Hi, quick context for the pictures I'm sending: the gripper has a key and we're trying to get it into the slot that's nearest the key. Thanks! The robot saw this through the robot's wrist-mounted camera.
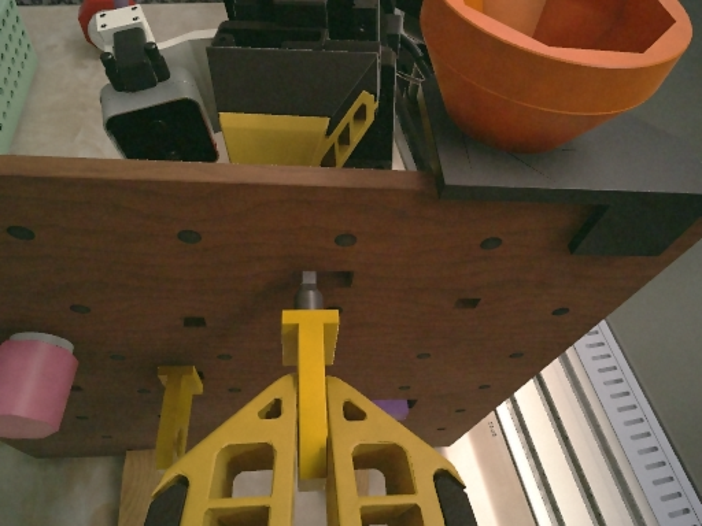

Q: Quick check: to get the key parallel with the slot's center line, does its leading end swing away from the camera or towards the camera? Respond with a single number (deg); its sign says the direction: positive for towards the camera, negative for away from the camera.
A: 4
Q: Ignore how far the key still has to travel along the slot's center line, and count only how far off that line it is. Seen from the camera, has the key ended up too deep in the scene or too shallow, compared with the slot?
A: Too shallow
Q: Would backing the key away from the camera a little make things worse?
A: No
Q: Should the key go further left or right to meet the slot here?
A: right
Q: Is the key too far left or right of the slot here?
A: left
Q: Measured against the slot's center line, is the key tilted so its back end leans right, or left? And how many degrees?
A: 1° right
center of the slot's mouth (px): (322, 279)
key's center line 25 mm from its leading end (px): (309, 368)
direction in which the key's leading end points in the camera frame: [-0.07, -0.80, 0.60]
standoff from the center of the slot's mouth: 5 mm
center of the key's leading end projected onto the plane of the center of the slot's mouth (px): (308, 273)
